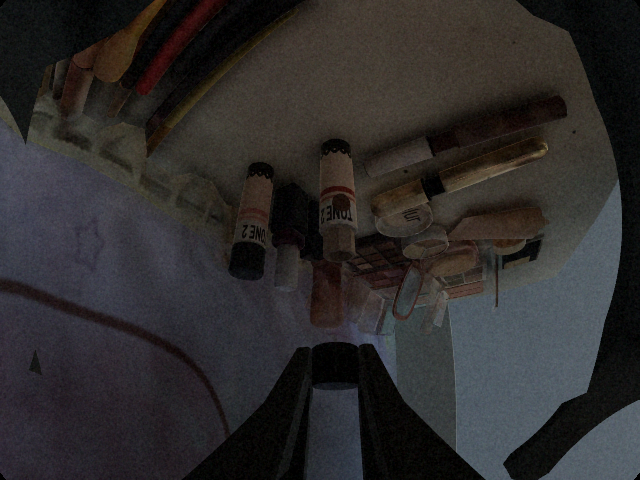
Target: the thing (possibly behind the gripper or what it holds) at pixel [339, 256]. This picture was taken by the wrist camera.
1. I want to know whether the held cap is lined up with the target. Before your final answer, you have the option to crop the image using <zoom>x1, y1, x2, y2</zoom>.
<zoom>230, 200, 470, 440</zoom>
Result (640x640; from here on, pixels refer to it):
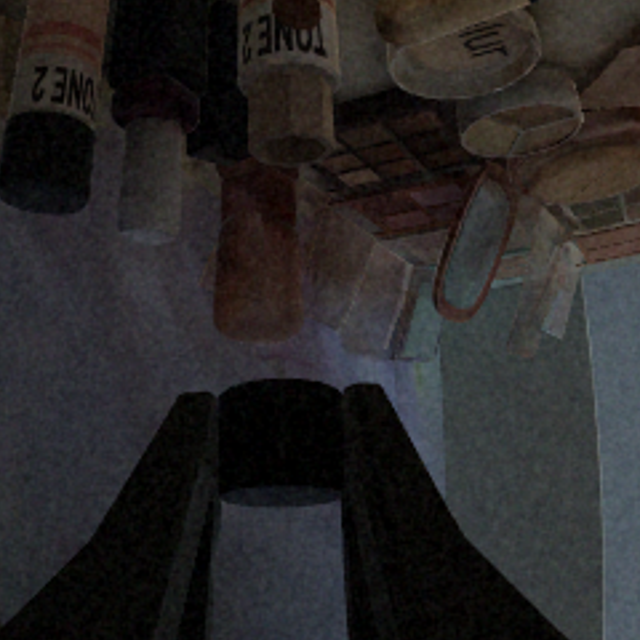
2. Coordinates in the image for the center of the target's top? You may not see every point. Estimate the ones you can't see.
[291, 150]
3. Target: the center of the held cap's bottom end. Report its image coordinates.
[280, 397]
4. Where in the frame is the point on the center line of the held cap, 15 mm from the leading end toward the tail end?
[281, 491]
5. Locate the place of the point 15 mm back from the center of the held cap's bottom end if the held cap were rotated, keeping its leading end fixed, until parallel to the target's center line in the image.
[280, 492]
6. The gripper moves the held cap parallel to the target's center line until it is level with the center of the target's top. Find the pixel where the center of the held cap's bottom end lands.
[277, 144]
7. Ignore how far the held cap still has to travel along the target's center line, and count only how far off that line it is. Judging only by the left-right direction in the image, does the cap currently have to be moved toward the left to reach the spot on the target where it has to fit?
No
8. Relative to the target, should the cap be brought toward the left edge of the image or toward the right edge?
It should be brought toward the right edge.
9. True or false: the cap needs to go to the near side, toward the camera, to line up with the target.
False
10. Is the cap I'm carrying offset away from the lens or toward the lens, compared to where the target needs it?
It's offset toward the lens.
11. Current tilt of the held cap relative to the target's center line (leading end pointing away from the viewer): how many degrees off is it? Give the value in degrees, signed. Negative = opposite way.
13.6
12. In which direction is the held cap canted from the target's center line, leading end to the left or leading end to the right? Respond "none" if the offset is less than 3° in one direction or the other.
none
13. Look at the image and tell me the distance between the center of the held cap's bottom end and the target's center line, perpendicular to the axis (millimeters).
4 mm
